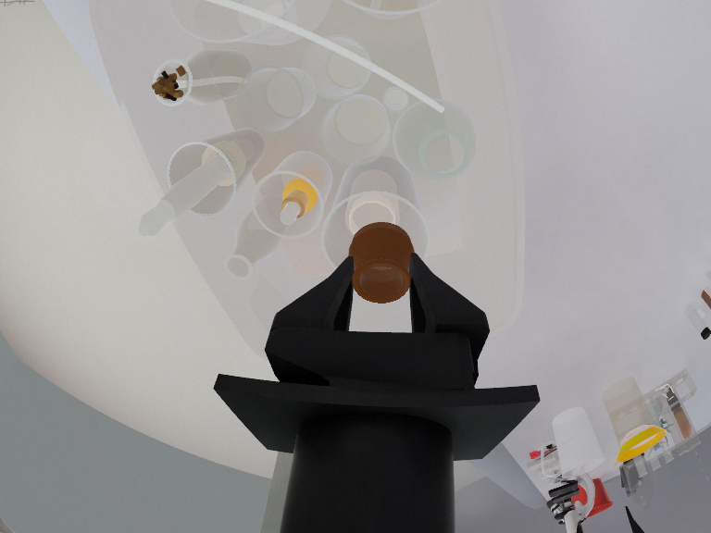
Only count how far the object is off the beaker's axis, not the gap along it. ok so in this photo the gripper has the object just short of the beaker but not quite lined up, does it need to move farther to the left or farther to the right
farther to the left

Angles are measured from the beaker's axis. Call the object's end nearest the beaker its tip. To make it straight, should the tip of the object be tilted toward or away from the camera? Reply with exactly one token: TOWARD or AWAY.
AWAY

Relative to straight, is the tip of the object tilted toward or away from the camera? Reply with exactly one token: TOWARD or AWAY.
TOWARD
